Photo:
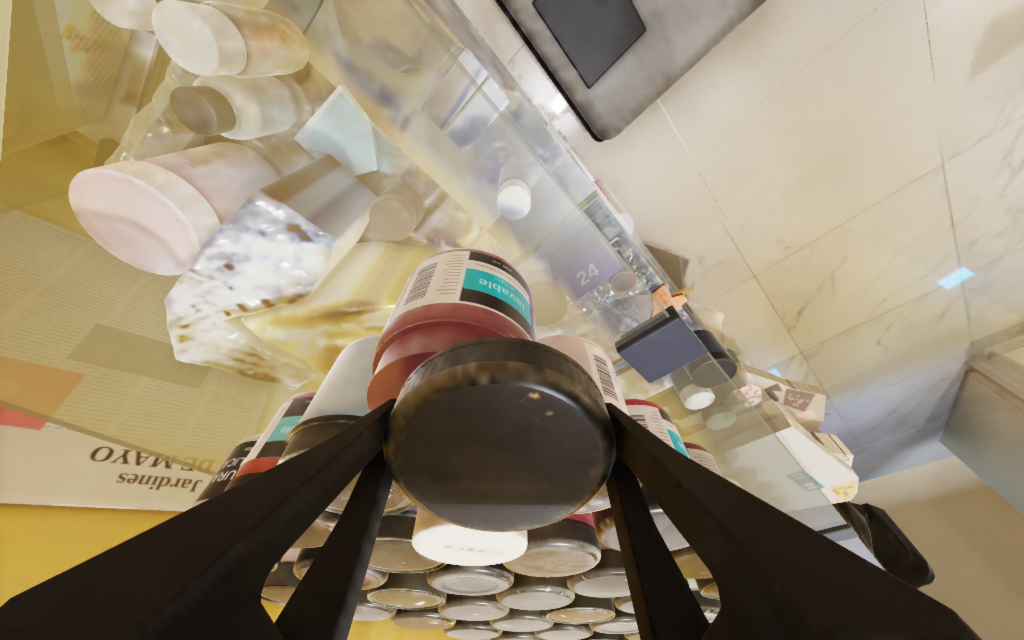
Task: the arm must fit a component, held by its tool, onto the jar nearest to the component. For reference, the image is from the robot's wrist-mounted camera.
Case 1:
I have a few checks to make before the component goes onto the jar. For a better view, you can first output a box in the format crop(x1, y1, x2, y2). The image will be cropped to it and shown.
crop(300, 70, 740, 510)
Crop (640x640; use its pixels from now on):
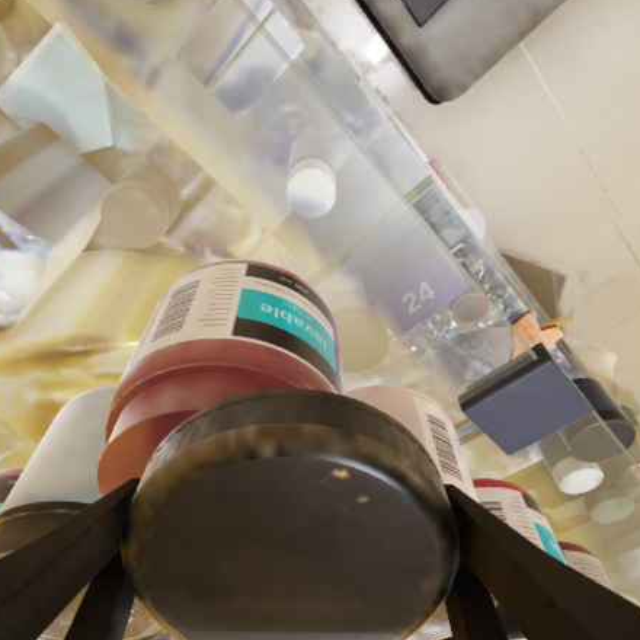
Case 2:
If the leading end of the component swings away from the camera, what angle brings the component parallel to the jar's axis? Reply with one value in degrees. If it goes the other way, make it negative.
-11
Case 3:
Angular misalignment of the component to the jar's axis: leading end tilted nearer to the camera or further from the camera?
further
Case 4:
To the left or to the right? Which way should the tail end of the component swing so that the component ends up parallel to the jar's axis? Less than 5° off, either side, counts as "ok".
ok
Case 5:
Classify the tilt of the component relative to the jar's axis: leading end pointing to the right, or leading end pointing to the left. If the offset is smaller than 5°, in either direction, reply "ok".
ok
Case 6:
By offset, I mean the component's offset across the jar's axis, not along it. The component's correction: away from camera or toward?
Away from the camera.
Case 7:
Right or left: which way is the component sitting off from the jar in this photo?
right
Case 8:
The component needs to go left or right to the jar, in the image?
Left
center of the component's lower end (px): (292,520)
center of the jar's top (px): (219,495)
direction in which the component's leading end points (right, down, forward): [0.00, -0.44, 0.90]
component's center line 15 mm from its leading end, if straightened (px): (290,585)
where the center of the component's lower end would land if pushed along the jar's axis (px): (294,476)
